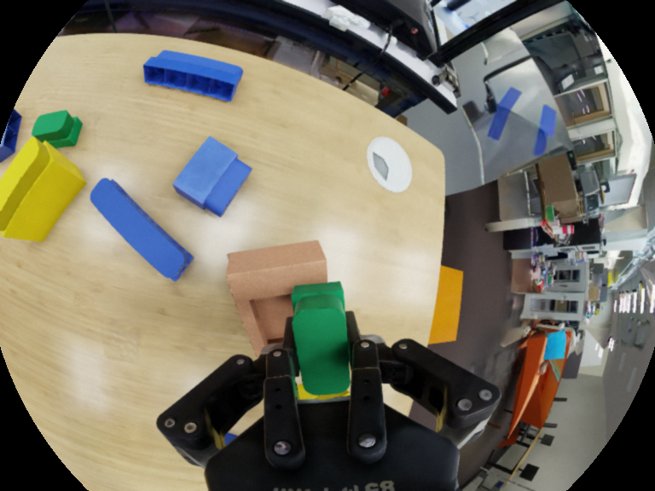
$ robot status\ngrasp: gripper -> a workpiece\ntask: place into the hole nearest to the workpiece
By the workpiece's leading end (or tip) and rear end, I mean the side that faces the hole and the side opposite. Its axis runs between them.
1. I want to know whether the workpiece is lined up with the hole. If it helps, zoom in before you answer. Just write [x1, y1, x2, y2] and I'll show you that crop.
[230, 220, 440, 430]
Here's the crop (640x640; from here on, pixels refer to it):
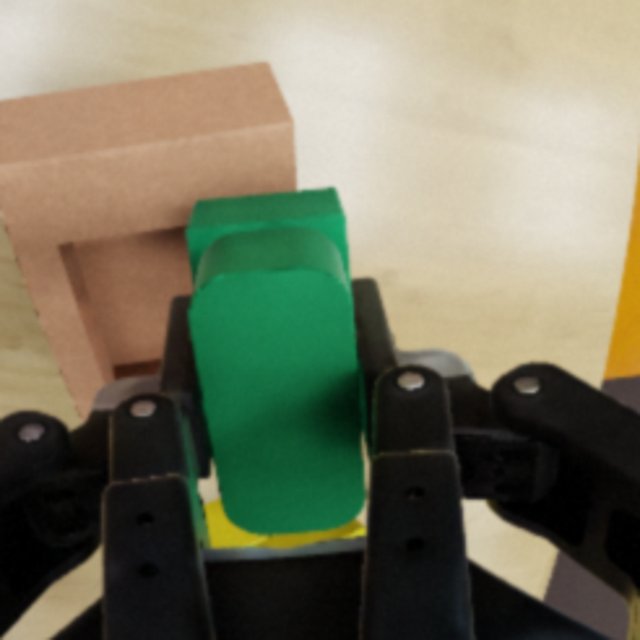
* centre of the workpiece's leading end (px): [279, 322]
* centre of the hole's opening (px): [152, 329]
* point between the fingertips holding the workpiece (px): [279, 327]
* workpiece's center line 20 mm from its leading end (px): [281, 366]
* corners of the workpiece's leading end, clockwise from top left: [194, 199], [337, 186], [355, 425], [230, 436]
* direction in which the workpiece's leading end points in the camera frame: [-0.04, -0.13, 0.99]
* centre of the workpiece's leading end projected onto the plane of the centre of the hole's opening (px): [266, 277]
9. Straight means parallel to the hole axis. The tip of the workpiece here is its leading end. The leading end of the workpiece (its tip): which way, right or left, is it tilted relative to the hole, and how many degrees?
Right, 9°
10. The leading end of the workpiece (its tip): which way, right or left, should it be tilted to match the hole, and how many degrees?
Left, 9°
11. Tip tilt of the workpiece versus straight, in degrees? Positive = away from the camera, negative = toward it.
+22°
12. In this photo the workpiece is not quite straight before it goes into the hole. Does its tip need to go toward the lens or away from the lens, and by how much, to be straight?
Toward the lens, 22°
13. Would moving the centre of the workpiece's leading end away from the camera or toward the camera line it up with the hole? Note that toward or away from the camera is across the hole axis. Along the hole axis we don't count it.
away
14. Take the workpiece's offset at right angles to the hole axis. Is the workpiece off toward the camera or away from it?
toward
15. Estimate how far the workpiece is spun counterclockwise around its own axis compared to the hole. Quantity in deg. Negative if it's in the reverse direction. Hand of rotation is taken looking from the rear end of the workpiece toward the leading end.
0
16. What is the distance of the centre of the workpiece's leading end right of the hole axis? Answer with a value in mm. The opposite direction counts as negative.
30.4
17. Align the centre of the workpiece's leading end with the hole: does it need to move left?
yes
